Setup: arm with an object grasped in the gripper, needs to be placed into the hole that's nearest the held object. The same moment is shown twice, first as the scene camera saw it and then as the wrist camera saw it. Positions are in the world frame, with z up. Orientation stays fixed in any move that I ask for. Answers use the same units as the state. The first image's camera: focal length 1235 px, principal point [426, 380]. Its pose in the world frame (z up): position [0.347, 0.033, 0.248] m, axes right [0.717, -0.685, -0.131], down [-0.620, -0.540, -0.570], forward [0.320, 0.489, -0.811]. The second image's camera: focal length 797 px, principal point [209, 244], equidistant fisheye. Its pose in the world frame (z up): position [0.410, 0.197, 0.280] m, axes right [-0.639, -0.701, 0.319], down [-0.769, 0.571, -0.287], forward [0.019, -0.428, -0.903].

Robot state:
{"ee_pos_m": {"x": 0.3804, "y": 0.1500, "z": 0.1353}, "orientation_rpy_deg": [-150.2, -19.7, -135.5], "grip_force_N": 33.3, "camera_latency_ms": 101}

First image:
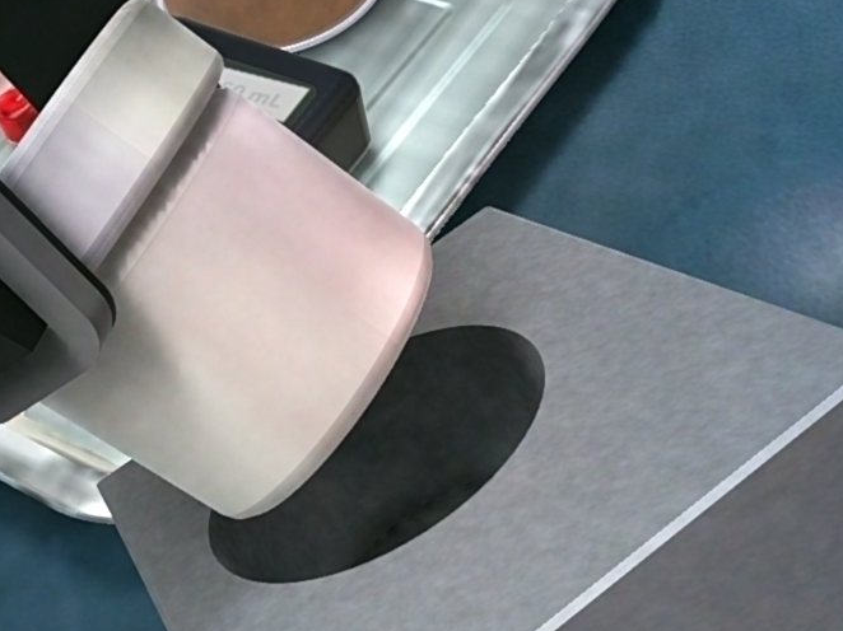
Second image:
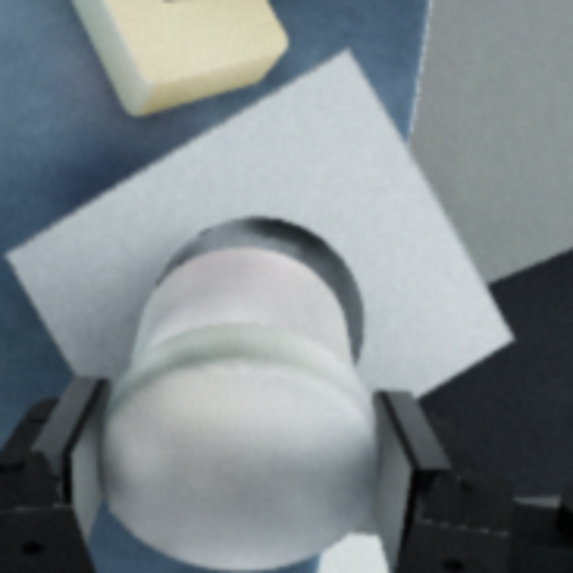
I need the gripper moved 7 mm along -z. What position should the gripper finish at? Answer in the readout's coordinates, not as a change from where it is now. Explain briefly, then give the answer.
Now at {"x": 0.3804, "y": 0.1500, "z": 0.1353}
Move by {"x": 0.0000, "y": 0.0000, "z": -0.0070}
x: 0.3804 + 0.0000 = 0.3804
y: 0.1500 + 0.0000 = 0.1500
z: 0.1353 - 0.0070 = 0.1283
Answer: {"x": 0.3804, "y": 0.1500, "z": 0.1283}
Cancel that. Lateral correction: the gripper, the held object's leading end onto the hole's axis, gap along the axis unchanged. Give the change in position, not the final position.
{"x": -0.0012, "y": -0.0024, "z": 0.0014}
